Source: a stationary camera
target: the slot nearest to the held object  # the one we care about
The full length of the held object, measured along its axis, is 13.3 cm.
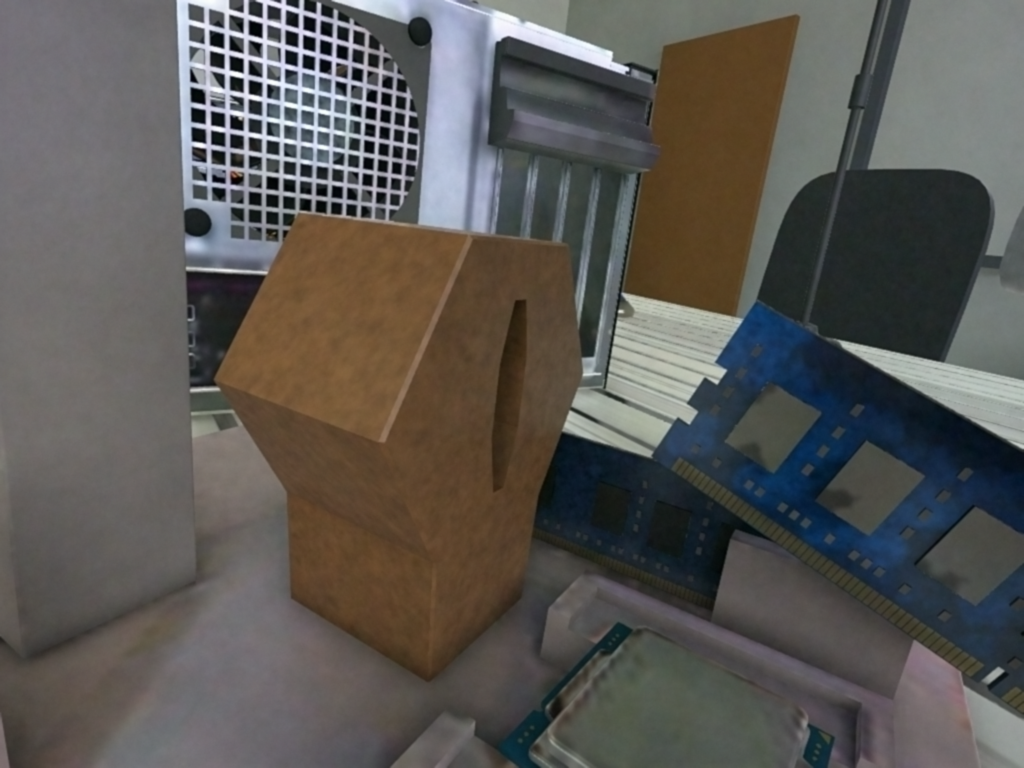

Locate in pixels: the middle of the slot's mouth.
(509, 399)
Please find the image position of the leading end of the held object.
(700, 382)
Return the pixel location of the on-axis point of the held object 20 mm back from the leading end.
(819, 457)
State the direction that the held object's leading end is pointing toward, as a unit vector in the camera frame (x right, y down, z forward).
[-0.78, -0.55, 0.30]
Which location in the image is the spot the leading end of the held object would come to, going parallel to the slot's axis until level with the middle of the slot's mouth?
(532, 343)
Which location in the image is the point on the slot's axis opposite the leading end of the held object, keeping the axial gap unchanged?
(678, 448)
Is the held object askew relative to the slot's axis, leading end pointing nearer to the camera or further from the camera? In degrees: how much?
9.9 degrees nearer
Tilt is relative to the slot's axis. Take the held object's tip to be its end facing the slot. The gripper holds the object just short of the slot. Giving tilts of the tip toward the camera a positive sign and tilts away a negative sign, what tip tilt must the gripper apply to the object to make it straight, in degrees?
-9.9°
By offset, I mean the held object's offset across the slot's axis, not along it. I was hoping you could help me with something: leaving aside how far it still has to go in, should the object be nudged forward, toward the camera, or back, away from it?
forward
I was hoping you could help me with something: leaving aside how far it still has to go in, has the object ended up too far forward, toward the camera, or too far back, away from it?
back
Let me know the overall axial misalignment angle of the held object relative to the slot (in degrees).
21.7
